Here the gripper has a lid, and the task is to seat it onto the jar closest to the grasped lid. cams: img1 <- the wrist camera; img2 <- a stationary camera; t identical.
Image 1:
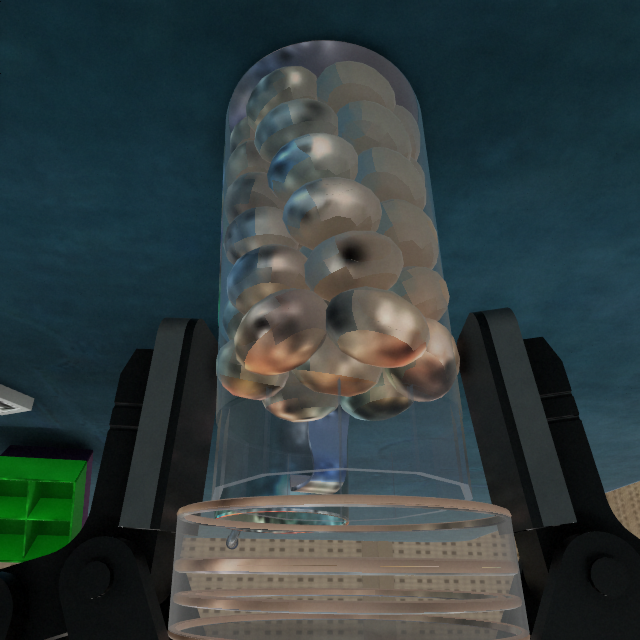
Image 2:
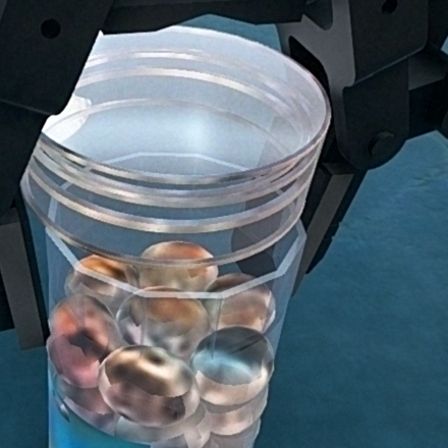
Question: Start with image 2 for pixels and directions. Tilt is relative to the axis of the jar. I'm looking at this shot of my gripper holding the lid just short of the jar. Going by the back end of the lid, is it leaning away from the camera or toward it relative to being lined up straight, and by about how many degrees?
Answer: Toward the camera, 5°
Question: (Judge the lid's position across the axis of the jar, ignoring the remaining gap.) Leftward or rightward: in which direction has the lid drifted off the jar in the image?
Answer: Leftward
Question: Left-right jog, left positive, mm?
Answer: -2.9 mm
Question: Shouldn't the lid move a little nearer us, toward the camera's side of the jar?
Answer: Yes
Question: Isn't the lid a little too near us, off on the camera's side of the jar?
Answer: No
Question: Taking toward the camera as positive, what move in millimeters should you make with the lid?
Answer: 8.1 mm
